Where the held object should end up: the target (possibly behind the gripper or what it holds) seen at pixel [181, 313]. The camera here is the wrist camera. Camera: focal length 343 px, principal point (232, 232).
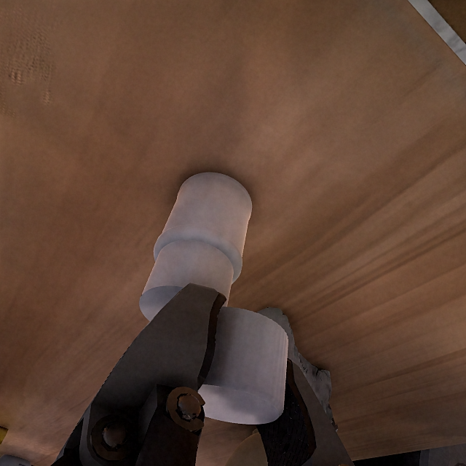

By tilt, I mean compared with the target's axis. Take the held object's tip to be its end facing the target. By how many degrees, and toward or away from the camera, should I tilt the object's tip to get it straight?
4 degrees, away from the camera.

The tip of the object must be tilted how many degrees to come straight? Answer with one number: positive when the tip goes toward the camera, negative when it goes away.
-4°

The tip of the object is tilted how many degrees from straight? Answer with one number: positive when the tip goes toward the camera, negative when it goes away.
+4°

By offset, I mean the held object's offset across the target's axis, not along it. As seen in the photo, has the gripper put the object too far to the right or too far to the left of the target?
It has put it too far to the right.

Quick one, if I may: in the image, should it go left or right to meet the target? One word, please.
left

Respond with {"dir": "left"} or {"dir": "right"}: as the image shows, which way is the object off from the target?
{"dir": "right"}
